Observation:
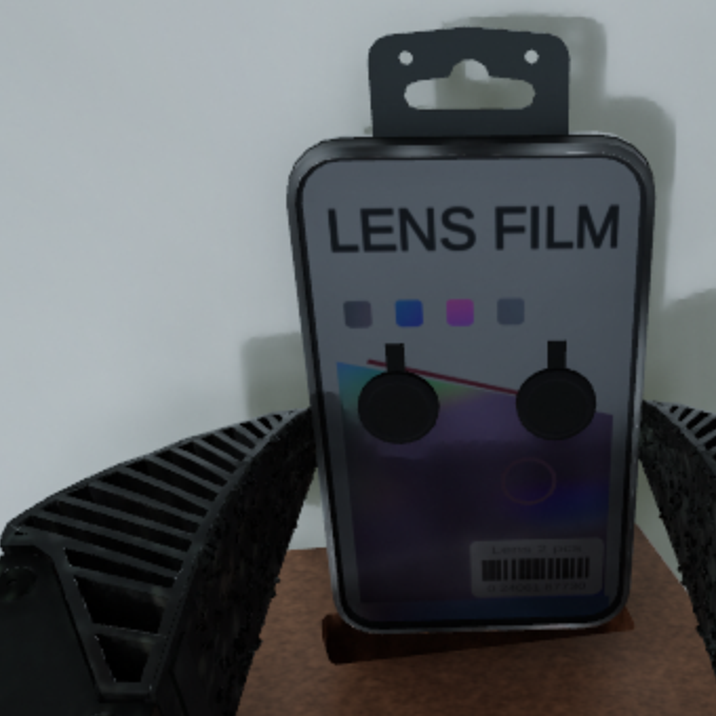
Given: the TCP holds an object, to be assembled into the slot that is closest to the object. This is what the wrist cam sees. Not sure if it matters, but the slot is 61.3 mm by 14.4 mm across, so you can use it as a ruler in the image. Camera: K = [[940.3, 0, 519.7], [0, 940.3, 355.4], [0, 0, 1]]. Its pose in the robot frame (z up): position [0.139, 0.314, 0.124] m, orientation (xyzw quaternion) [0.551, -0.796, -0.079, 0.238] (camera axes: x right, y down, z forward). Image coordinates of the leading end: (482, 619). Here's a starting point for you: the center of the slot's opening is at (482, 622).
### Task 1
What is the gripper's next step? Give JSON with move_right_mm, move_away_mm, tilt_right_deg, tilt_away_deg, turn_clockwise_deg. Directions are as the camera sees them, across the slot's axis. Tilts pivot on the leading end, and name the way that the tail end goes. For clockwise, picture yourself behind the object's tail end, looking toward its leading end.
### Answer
{"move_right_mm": -0.1, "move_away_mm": 2.5, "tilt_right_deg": 6, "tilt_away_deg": 5, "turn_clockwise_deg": -15}
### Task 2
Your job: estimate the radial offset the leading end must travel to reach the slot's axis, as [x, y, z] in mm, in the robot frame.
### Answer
[-0.3, -0.7, -2.4]
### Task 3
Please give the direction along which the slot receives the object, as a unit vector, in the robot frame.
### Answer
[-0.92, 0.40, 0.00]
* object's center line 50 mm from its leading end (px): (477, 390)
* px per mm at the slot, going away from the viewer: 3.3
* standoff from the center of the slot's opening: 2.7 mm
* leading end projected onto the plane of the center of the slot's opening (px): (481, 630)
